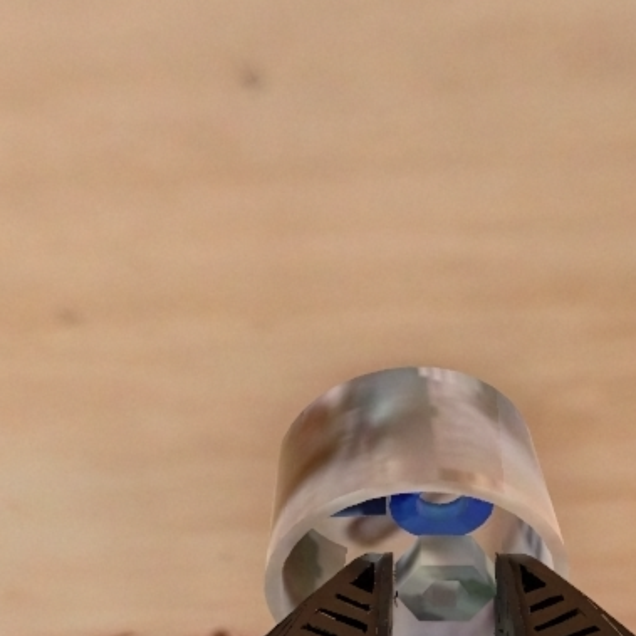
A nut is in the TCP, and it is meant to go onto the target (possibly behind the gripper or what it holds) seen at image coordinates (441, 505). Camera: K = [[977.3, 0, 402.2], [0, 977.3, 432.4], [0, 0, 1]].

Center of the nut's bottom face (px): (444, 564)
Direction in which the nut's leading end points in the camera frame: [0.00, -0.66, 0.75]
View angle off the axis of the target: 46 degrees
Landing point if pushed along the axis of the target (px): (438, 462)
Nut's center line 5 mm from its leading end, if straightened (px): (446, 594)

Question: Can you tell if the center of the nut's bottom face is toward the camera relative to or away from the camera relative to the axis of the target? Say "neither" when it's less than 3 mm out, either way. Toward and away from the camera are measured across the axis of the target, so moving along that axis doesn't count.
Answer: Toward

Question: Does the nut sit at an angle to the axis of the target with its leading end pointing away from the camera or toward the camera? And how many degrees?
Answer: Away, 1 degree
